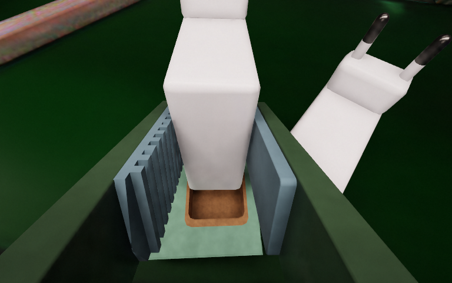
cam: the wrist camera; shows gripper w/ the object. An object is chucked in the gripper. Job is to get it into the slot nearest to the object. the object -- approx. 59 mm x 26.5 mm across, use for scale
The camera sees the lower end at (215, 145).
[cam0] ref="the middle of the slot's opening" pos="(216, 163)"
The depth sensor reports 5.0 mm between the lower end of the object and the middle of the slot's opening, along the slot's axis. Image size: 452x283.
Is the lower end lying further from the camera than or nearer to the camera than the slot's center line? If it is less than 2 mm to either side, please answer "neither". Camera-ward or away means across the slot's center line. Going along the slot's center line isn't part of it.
Further
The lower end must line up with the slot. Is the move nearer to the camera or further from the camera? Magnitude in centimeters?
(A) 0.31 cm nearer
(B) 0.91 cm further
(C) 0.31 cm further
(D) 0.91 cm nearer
D
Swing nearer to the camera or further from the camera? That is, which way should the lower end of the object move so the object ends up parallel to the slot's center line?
Further
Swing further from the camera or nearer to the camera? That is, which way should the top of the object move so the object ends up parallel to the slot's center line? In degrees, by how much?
Nearer, 9°
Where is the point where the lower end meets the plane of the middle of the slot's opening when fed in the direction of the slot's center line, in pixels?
(215, 149)
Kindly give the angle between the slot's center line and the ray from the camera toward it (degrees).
24°
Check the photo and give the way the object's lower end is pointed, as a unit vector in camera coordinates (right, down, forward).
[-0.03, 0.63, 0.78]
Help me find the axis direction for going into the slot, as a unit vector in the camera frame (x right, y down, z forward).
[-0.02, 0.50, 0.87]
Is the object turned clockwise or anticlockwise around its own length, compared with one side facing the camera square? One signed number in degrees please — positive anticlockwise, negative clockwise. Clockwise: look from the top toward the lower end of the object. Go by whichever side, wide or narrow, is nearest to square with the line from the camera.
-1
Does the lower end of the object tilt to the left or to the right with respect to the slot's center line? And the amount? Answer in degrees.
Left, 1°
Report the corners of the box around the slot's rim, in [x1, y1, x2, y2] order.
[188, 120, 245, 219]
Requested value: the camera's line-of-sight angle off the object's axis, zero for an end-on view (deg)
38°
